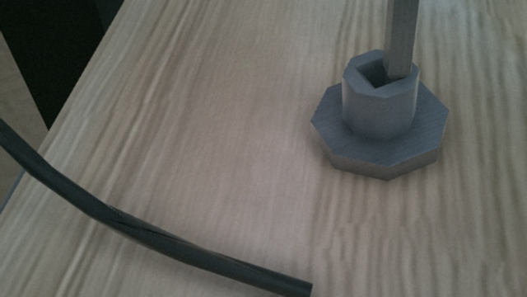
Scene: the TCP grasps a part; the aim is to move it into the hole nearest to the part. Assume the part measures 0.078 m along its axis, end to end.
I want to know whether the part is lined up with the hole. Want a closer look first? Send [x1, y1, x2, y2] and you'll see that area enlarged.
[330, 0, 450, 120]
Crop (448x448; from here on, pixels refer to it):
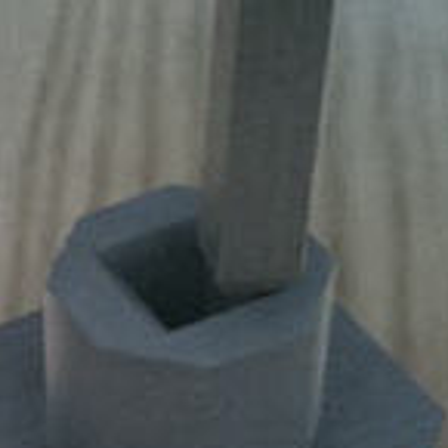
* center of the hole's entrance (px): (189, 269)
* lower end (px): (247, 275)
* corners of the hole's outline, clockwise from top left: (97, 254), (213, 212), (284, 285), (163, 330)
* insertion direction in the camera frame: [0.12, 0.68, 0.73]

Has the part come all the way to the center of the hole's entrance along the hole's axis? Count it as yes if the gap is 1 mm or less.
yes
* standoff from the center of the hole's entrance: 1.0 mm
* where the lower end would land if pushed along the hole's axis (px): (246, 284)

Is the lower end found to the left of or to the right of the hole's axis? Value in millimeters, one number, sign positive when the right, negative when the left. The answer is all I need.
5.0

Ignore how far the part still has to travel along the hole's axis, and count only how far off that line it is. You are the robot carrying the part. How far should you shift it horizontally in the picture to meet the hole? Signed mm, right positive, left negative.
-5.0 mm

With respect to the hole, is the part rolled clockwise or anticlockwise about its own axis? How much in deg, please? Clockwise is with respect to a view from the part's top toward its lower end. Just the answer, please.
clockwise, 17°

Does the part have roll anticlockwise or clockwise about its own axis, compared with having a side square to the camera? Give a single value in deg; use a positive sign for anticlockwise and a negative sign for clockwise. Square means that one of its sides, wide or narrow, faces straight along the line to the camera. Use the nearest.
17

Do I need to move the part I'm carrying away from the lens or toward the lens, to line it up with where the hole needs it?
I need to move it away from the lens.

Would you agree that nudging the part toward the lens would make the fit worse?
Yes

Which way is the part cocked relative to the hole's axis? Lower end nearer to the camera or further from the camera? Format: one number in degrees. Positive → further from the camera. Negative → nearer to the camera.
-7
